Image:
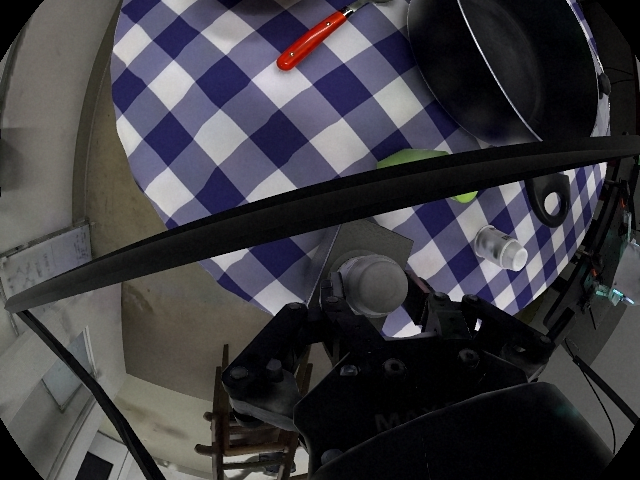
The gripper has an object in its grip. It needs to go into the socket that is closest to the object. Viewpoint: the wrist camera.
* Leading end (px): (362, 284)
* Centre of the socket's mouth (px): (360, 283)
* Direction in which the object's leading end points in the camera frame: [0.00, 0.15, 0.99]

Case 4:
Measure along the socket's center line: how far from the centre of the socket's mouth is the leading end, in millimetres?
Unclear from nearly end-on: roughly 7 to 29 mm. A look from the side would help.
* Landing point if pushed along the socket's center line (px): (358, 283)
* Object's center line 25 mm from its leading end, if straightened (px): (371, 285)

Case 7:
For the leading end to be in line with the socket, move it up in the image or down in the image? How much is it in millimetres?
0 mm

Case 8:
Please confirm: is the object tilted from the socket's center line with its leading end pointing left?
No
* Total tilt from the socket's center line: 5°
